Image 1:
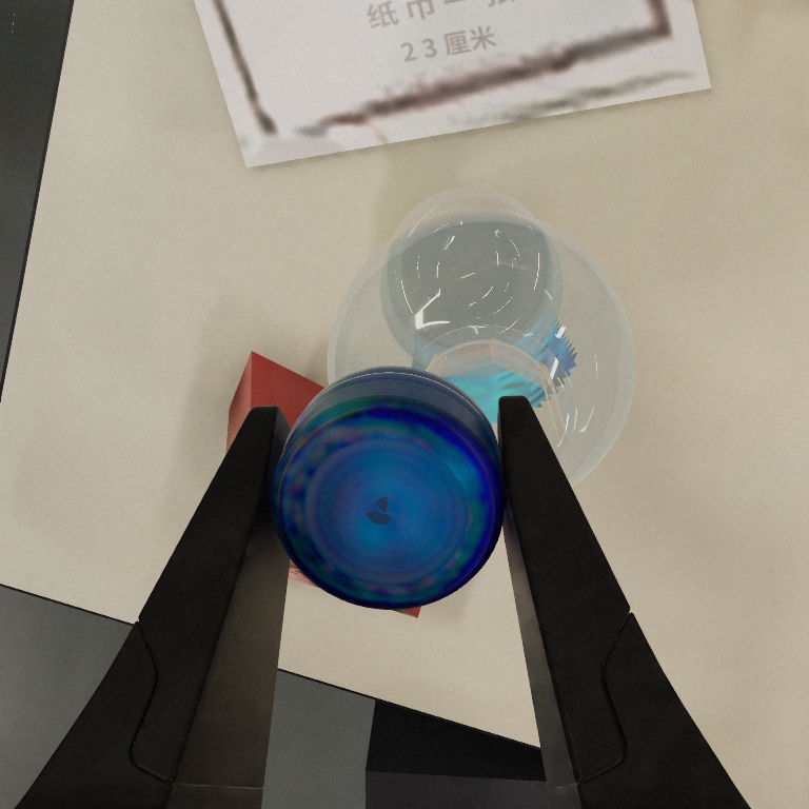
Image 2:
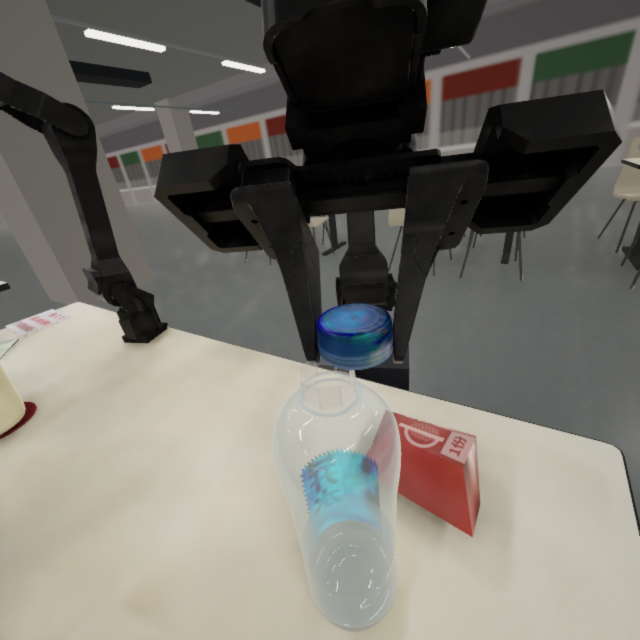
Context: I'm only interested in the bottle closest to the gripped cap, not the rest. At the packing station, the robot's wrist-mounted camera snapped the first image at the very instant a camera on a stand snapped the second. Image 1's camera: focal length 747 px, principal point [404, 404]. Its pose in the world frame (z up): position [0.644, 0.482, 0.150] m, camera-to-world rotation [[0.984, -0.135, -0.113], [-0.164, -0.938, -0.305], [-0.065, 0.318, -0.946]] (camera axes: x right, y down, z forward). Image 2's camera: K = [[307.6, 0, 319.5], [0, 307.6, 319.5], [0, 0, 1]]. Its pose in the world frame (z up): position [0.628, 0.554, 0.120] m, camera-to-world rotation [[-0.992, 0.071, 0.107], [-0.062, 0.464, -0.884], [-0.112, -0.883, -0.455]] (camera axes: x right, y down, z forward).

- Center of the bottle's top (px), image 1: [487, 434]
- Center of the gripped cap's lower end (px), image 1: [394, 466]
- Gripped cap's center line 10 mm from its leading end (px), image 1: [388, 495]
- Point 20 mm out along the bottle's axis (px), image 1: [492, 485]
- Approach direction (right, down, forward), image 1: [0.07, -0.32, 0.95]
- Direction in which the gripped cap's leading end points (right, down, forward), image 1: [0.06, -0.33, 0.94]
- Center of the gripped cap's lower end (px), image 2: [355, 348]
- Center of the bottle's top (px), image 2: [326, 370]
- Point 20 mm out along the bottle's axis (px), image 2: [321, 334]
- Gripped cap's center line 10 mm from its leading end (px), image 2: [354, 328]
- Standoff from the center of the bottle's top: 12 mm
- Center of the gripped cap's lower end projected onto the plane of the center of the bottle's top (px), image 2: [357, 370]
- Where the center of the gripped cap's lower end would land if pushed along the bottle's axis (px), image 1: [399, 437]
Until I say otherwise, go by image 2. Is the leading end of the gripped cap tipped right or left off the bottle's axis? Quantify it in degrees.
0.3 degrees right
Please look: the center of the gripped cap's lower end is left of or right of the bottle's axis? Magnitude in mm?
14 mm right
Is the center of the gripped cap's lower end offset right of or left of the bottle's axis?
Right
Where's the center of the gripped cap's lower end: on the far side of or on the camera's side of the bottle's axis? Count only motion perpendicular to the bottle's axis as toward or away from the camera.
Camera's side
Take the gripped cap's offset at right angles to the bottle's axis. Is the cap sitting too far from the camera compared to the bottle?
No
